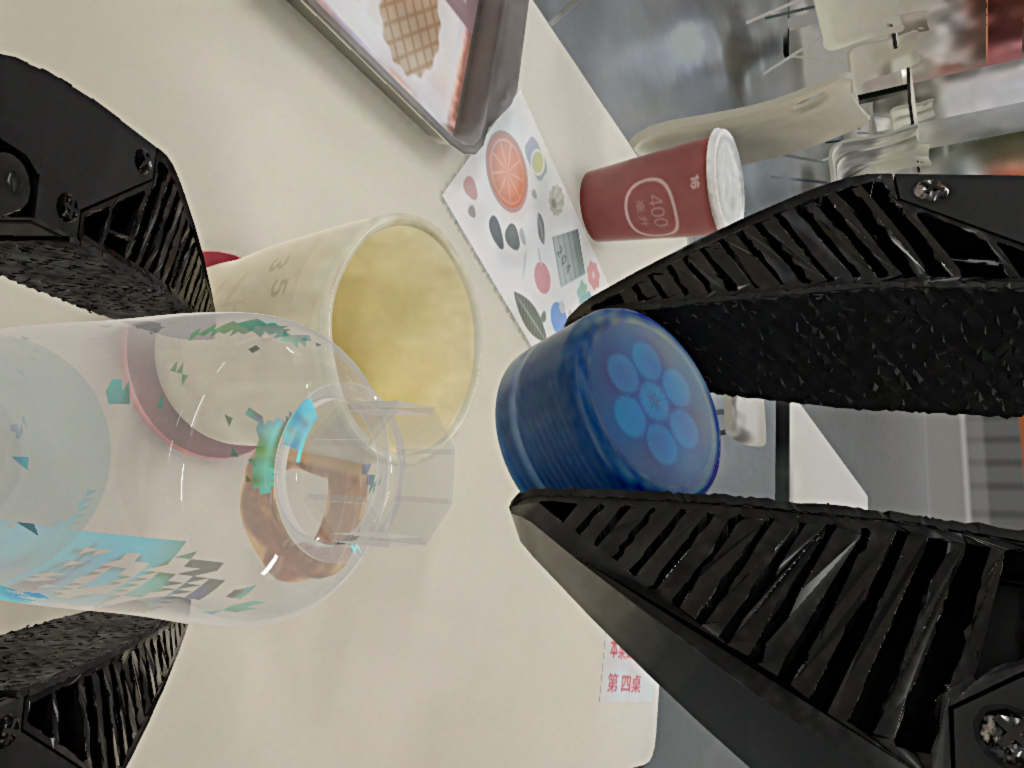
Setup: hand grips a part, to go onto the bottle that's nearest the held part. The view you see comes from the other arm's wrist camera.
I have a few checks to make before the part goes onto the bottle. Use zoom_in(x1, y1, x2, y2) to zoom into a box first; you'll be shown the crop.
zoom_in(220, 220, 730, 730)
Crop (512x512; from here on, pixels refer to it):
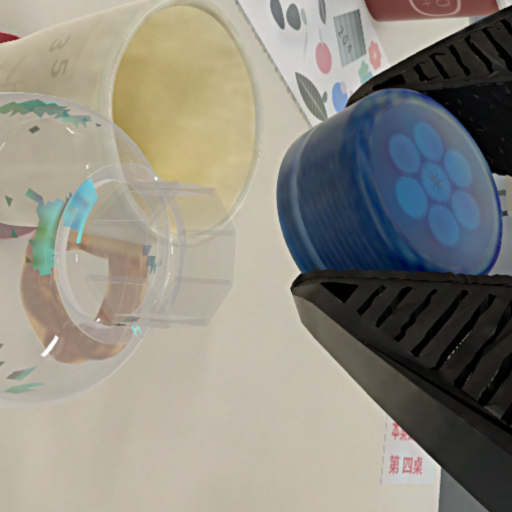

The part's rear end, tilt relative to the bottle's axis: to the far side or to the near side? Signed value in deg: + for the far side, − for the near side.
-19

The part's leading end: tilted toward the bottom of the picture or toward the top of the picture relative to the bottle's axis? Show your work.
Leading end at (356, 220)
10 mm back along its center line: (402, 198)
If it were straight, that would be at (417, 221)
The difference has a component of 21.8 px toward the top of the picture
At about 6.9 px/mm, that's 21.8 / 6.9 = 3.2 mm
Its rear end leans asin(3.2 / 10) = 19° that way, so its leading end points toward the bottom of the picture
=> down

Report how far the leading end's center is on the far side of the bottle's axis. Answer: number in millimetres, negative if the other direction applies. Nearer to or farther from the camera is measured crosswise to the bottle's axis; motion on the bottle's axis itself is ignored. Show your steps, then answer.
Leading end at (356, 220), bottle at (192, 255)
Gap along the axis ≈ 29.2 mm
Pushed straight on, it lands at (205, 220)
Its miss has a component of 11.4 px to the far side
Scale that way ≈ 3.68 px/mm
Offset = 11.4 / 3.68 = 3.1 mm
=> 3.1

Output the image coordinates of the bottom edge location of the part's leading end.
(378, 322)
